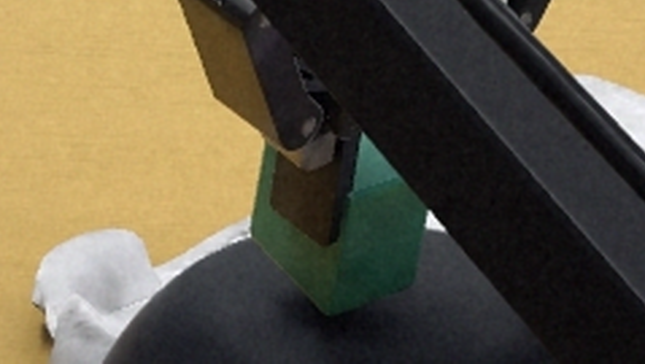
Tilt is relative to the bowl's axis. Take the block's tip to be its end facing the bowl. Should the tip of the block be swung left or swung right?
It should be swung right.

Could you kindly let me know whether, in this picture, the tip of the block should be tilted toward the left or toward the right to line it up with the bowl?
The tip should be tilted toward the right.

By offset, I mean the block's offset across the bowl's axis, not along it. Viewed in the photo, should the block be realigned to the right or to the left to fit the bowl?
Right

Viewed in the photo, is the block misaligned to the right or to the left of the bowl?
Left

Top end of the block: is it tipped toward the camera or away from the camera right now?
toward

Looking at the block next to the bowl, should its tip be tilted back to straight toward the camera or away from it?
Its tip should be tilted back toward the camera.

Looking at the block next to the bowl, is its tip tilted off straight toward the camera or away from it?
Its tip is tilted off away from the camera.

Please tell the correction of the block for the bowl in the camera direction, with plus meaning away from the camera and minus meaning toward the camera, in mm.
+14.3 mm

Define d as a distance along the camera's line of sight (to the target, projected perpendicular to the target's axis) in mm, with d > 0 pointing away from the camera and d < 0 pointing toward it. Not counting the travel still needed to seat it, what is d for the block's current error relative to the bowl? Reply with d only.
-14.3

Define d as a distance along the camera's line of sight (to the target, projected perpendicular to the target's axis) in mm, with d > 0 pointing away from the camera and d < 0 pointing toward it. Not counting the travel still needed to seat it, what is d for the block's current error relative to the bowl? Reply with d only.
-14.3
